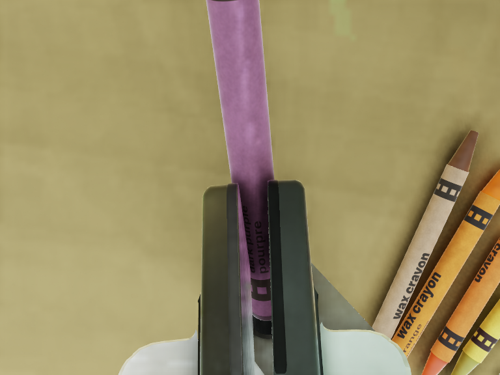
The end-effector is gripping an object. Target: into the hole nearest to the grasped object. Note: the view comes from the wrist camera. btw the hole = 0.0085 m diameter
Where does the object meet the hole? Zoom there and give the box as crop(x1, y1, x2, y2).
crop(190, 215, 350, 375)
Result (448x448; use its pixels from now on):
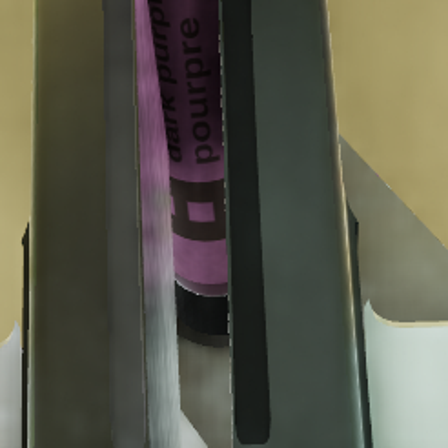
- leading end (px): [216, 262]
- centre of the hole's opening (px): [220, 286]
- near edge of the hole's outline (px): [224, 335]
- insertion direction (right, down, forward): [0.07, 0.69, 0.72]
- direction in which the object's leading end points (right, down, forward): [0.10, 0.81, 0.58]
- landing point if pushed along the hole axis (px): [218, 282]
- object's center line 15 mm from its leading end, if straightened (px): [206, 149]

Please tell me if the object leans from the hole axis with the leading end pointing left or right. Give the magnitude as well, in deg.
1° right

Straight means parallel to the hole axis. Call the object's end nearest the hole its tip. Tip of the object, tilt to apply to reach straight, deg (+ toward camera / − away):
-11°

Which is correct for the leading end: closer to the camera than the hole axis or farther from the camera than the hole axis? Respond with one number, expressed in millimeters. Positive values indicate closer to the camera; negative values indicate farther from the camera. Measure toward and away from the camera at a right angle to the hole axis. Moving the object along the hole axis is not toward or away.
0
